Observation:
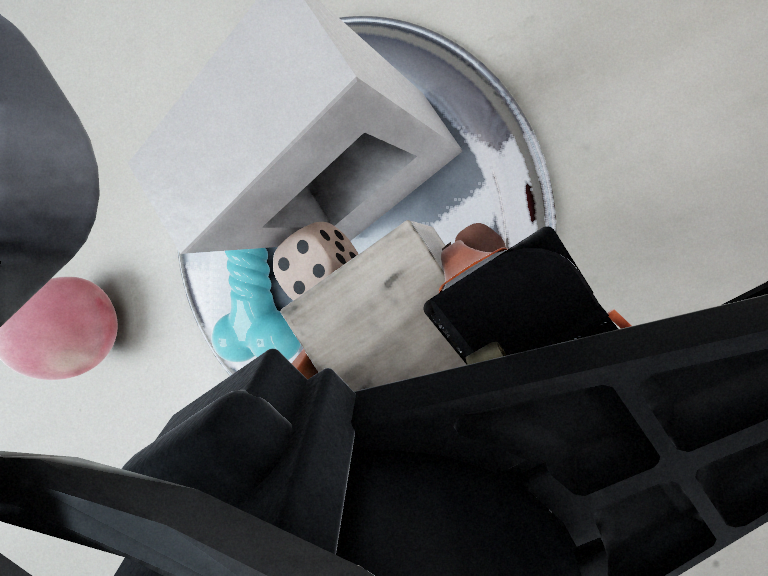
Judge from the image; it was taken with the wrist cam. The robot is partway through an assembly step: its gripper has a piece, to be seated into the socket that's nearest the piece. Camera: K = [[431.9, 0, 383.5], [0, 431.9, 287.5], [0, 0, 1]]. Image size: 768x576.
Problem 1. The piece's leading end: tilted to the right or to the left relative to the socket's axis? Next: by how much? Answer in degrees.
0°
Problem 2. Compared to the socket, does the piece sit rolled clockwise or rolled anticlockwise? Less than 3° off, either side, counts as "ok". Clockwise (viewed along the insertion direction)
clockwise
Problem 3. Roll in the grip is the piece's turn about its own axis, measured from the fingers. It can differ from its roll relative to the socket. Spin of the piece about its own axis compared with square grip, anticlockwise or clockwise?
clockwise
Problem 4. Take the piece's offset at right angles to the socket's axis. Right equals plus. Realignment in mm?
8.9 mm
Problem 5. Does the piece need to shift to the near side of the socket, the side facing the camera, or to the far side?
far
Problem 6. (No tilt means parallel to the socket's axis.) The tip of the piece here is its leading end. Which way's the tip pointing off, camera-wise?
Toward the camera.
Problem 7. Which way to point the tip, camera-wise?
Away from the camera.
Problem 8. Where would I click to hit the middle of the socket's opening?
[345, 189]
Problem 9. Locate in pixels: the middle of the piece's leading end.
[364, 263]
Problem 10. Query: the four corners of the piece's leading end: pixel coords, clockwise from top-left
[278, 310], [408, 218], [432, 225], [335, 293]
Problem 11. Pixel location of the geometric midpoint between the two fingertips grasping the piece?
[400, 309]
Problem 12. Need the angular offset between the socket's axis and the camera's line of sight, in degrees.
70°
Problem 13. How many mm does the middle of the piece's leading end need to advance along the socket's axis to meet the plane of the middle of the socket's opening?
32.3 mm
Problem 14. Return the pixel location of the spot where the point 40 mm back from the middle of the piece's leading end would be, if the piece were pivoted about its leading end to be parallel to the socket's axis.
[428, 363]
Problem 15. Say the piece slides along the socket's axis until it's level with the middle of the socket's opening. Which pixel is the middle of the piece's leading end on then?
[315, 186]
